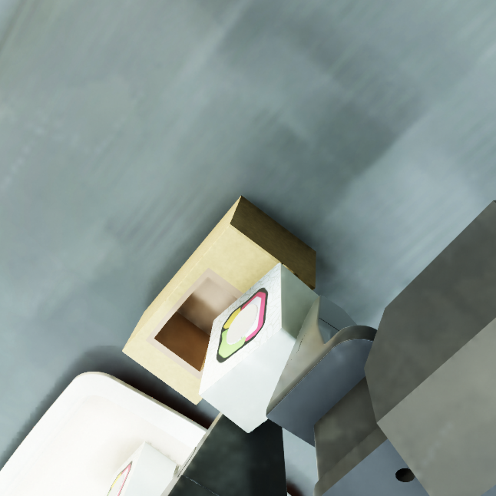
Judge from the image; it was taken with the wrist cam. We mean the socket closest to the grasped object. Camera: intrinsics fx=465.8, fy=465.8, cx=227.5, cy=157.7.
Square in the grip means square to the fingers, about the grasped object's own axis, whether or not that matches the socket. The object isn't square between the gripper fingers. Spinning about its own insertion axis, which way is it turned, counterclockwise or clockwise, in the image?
clockwise
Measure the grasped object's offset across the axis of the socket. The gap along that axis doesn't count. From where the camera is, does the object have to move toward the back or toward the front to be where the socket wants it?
back
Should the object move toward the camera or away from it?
away
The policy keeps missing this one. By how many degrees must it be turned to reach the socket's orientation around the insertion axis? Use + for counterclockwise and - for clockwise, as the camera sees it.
6°
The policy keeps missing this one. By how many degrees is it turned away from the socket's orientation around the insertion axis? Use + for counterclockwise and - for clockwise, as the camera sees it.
-6°
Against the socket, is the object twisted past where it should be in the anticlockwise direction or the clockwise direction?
clockwise
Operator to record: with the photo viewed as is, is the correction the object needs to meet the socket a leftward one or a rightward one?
Leftward
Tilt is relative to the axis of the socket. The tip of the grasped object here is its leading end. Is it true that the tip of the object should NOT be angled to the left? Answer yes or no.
yes
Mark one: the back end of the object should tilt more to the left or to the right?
left
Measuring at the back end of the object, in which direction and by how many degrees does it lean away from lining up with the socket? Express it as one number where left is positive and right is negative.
-5°
